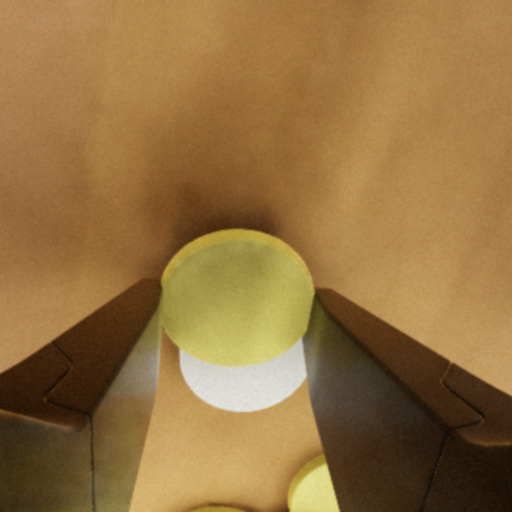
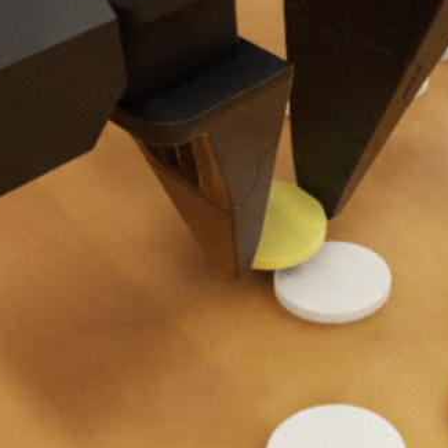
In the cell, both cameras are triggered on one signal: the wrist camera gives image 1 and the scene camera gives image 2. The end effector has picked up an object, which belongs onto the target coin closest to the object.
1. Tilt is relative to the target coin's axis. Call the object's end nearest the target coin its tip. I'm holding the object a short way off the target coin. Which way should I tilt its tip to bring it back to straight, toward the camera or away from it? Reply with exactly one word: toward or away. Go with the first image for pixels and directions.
away

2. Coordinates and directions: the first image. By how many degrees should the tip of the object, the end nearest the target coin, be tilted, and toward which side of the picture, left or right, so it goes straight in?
6° to the left

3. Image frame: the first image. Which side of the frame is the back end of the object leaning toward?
Left

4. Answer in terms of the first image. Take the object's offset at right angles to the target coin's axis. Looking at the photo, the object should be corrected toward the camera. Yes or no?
No

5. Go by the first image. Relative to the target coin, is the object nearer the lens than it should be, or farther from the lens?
Nearer
